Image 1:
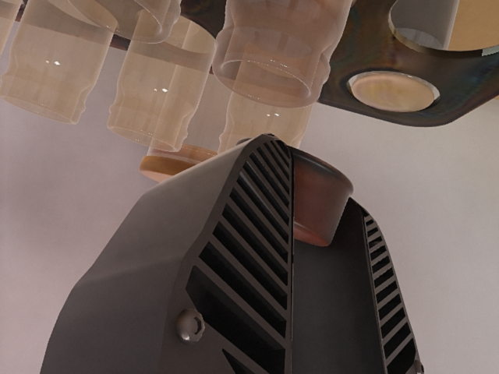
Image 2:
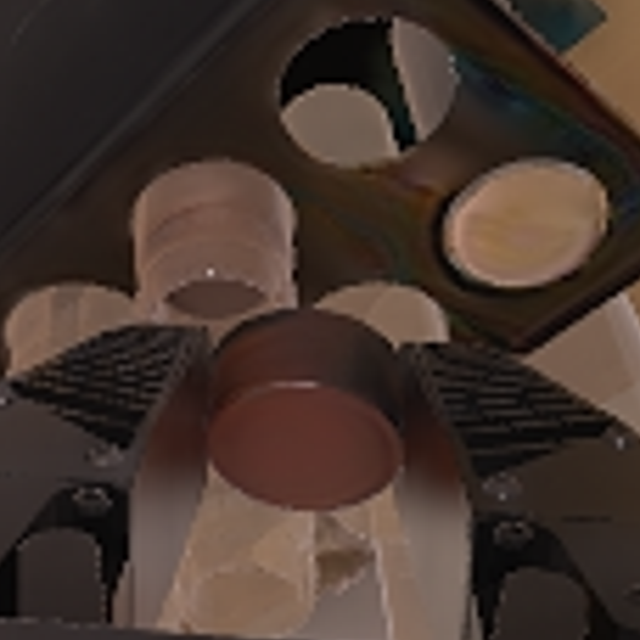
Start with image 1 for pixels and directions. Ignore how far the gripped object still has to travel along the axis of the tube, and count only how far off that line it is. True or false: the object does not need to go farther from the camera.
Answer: True

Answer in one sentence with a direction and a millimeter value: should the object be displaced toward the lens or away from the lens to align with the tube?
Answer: It should be displaced 7.3 mm toward the lens.

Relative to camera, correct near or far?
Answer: Near

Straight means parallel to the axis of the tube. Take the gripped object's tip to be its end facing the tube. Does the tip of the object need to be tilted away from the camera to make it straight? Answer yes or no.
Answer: no

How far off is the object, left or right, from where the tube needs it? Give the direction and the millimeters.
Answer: 12.2 mm right

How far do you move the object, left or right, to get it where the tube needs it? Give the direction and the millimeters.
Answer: 12.2 mm left

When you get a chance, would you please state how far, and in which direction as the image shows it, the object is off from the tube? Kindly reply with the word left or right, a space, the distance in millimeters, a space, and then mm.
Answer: right 12.2 mm

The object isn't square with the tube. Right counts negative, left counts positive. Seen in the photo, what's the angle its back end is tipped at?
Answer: 7°

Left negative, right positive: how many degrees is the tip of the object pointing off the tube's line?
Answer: 7°

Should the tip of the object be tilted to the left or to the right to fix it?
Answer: The tip should be tilted to the left.
